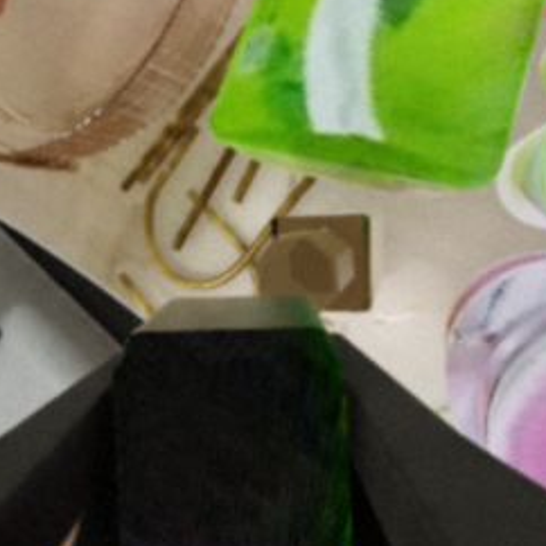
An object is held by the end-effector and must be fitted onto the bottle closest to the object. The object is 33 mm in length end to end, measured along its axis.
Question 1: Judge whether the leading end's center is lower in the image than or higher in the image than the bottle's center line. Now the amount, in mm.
Lower, 14.1 mm
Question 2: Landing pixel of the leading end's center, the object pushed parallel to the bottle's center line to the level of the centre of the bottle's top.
(292, 328)
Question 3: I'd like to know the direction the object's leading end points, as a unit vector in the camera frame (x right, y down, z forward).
[0.09, 0.00, 1.00]
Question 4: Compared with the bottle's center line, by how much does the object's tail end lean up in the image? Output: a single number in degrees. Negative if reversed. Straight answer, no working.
3
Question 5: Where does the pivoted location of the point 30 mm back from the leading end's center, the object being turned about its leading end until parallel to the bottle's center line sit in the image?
(155, 460)
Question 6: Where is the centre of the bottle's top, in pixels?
(295, 276)
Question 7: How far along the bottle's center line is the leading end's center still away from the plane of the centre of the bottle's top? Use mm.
38.3 mm
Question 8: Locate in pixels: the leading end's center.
(240, 378)
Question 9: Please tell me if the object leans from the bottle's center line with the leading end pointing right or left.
Left
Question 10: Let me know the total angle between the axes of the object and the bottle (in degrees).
19°
